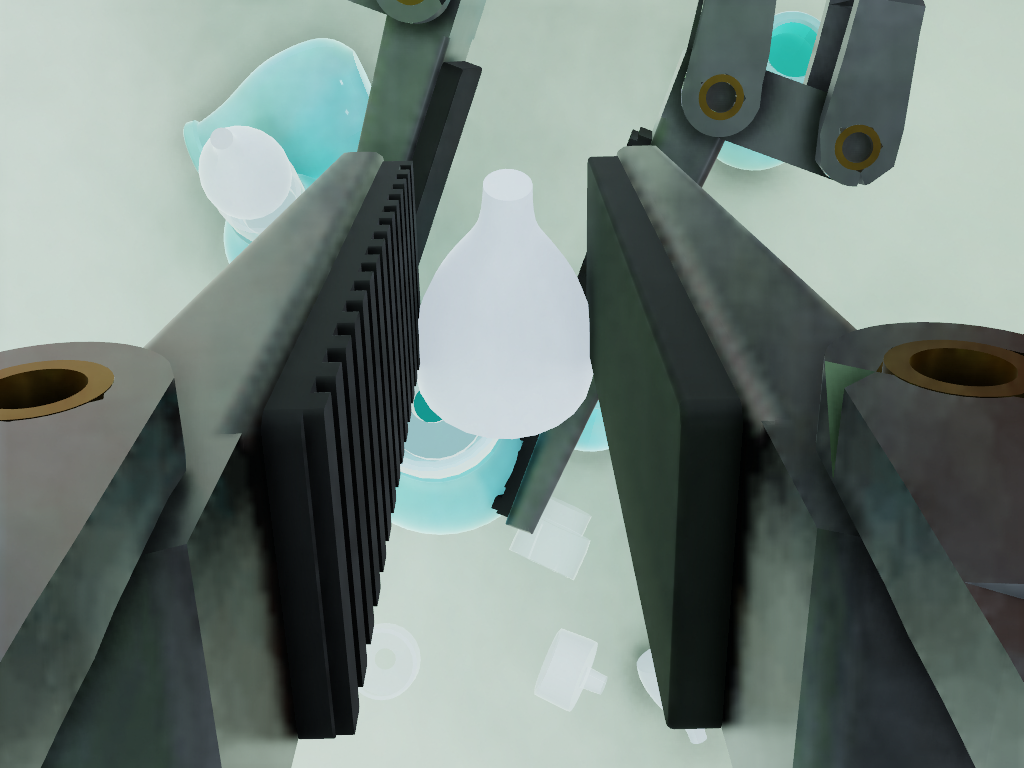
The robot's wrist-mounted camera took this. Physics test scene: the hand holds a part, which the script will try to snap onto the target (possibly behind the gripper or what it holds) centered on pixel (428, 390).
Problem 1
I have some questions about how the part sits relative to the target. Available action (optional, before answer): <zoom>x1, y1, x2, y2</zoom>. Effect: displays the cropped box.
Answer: <zoom>220, 10, 800, 590</zoom>
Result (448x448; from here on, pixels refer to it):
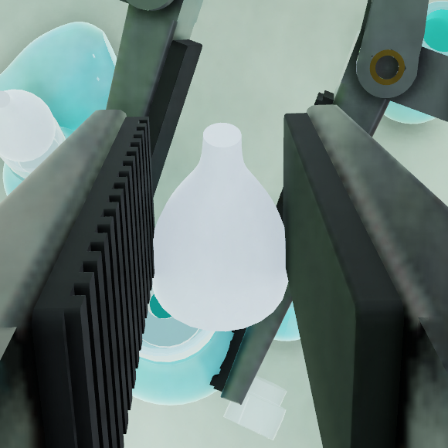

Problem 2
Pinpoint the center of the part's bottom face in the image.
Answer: [219, 277]

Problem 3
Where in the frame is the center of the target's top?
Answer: [160, 293]

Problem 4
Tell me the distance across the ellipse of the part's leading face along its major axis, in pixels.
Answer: 138

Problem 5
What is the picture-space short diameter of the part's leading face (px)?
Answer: 103

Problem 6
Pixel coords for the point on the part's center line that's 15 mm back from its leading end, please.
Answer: [221, 201]

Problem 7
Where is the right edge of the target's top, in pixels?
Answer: [223, 293]

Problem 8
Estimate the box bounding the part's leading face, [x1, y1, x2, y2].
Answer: [150, 228, 287, 332]

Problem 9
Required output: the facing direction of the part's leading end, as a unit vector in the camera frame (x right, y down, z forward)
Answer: [-0.02, 0.65, 0.76]

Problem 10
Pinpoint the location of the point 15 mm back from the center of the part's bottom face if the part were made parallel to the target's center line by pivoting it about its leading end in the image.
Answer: [222, 262]

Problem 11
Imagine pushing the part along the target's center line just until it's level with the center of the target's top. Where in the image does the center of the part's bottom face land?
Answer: [217, 285]

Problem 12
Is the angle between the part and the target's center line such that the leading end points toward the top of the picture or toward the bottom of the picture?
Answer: down

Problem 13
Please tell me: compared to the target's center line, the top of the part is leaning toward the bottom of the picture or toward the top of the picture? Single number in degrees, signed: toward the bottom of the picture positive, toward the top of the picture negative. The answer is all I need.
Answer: -34

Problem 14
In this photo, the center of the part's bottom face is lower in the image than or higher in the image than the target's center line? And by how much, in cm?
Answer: 0.12 cm higher

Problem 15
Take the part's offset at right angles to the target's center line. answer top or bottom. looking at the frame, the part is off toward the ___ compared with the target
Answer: top
